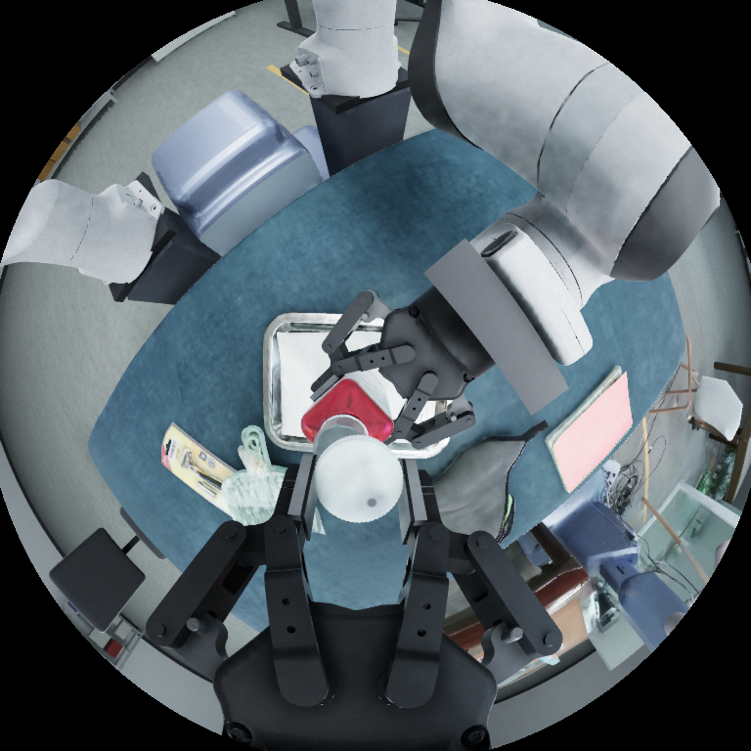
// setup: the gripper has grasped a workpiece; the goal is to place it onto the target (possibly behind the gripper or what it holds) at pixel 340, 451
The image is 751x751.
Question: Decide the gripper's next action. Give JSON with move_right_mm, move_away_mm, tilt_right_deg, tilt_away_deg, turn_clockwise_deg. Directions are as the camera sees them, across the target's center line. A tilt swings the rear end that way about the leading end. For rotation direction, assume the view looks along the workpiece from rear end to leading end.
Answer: {"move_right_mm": -12.0, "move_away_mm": 3.8, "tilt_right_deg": 2, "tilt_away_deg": 19, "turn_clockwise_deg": 0}
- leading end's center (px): (358, 474)
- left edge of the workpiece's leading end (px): (318, 467)
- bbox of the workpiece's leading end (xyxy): [318, 434, 399, 512]
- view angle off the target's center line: 25°
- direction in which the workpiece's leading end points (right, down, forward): [-0.05, 0.18, 0.98]
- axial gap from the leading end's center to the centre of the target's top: 32 mm
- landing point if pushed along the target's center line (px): (360, 448)
